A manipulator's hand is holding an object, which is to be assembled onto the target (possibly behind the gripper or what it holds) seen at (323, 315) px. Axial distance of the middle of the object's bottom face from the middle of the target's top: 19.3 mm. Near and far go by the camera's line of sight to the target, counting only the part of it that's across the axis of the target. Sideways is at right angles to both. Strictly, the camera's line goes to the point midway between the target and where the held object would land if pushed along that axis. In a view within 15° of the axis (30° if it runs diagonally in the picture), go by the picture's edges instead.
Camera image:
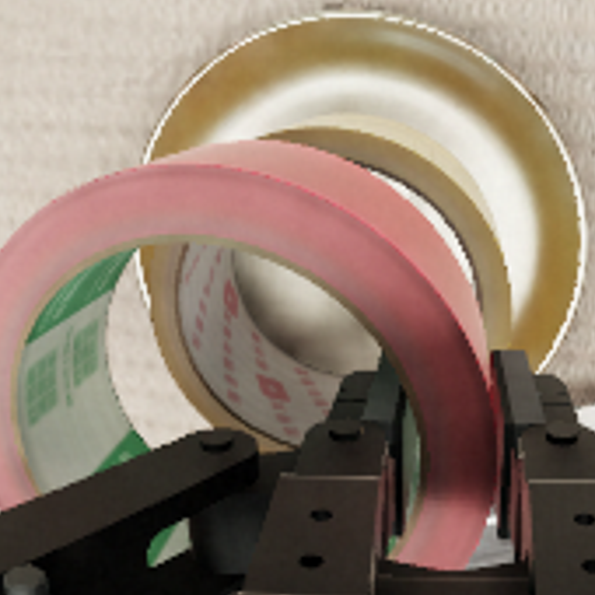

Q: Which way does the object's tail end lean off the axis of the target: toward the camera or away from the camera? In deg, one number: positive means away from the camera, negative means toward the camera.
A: -1

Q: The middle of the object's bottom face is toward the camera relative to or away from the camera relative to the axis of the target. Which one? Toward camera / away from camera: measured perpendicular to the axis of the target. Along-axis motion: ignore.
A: away

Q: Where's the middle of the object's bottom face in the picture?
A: (260, 364)

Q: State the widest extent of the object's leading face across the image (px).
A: 439 px

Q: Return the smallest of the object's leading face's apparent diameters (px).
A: 394 px

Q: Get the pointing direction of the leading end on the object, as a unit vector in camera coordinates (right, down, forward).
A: [0.03, -0.10, 0.99]

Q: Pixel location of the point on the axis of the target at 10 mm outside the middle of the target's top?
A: (316, 329)

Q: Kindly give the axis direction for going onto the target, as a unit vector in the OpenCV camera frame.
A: [0.04, -0.11, 0.99]

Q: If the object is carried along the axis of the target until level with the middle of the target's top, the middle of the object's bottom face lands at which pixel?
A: (278, 335)

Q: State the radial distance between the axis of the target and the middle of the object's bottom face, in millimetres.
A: 12.9 mm
